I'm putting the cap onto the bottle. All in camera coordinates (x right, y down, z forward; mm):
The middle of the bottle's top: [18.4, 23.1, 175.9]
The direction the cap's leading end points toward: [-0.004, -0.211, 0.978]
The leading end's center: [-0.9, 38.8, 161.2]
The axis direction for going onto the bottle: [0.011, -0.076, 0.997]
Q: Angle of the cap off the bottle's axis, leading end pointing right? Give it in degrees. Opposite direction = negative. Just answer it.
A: -1
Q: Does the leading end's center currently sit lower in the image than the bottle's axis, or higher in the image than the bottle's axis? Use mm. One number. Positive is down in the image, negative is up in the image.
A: 14.5
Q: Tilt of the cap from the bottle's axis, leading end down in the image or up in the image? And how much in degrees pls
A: Up, 8°
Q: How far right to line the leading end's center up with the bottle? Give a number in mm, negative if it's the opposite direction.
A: 19.1
